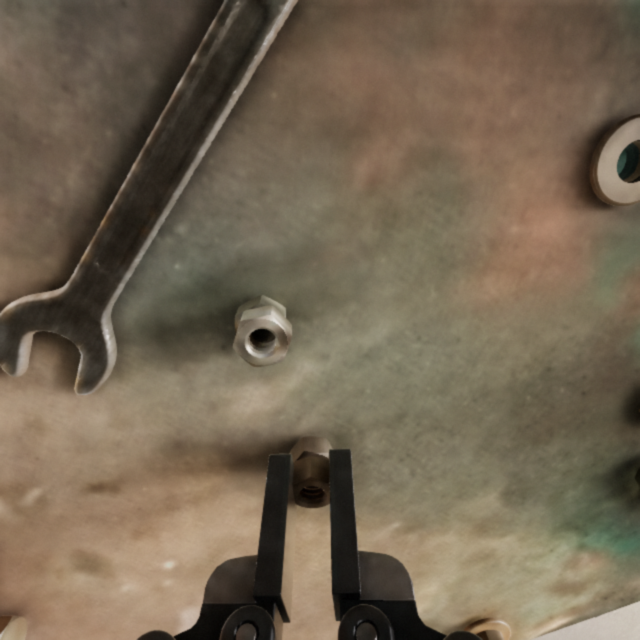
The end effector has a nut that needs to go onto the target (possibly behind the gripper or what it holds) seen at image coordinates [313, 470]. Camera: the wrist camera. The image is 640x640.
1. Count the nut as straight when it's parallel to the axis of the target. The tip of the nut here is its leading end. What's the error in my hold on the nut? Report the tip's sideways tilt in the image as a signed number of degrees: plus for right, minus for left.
4°
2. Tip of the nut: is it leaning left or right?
Right.
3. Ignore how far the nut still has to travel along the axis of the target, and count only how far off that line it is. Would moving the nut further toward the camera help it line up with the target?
No
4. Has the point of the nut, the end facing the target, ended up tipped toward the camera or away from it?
Toward the camera
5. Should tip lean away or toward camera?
away
